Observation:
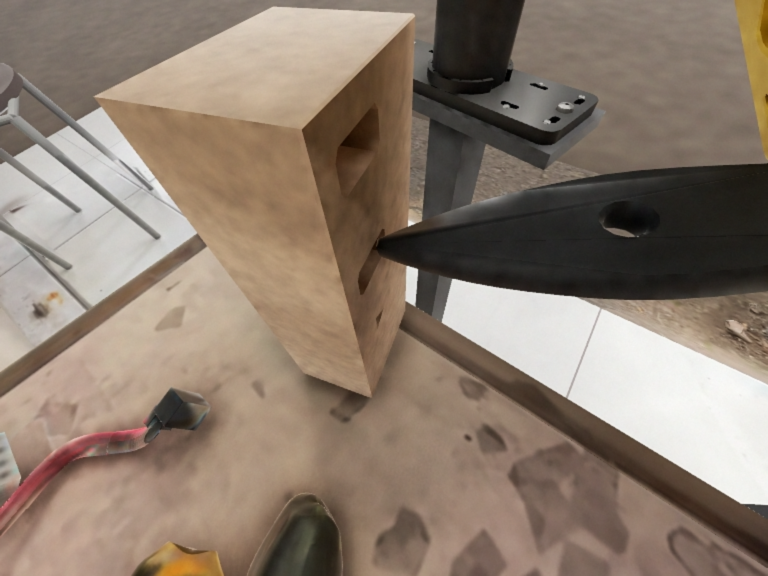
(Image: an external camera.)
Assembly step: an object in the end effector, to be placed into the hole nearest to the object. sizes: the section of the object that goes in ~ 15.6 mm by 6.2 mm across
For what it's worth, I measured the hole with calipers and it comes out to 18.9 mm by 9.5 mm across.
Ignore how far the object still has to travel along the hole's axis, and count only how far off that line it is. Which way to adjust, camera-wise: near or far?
Far.
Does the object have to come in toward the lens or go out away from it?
out
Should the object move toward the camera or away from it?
away
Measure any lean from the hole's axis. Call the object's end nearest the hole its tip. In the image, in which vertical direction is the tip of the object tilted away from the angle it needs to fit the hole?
Down
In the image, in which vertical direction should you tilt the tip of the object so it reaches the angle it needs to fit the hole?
Up
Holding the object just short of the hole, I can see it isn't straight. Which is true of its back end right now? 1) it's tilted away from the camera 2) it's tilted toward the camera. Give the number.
2
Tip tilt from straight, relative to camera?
3° away from the camera.
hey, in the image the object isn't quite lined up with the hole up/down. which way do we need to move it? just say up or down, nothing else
down
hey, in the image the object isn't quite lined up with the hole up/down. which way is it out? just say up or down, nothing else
up
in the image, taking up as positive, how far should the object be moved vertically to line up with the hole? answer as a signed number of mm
-3.8 mm
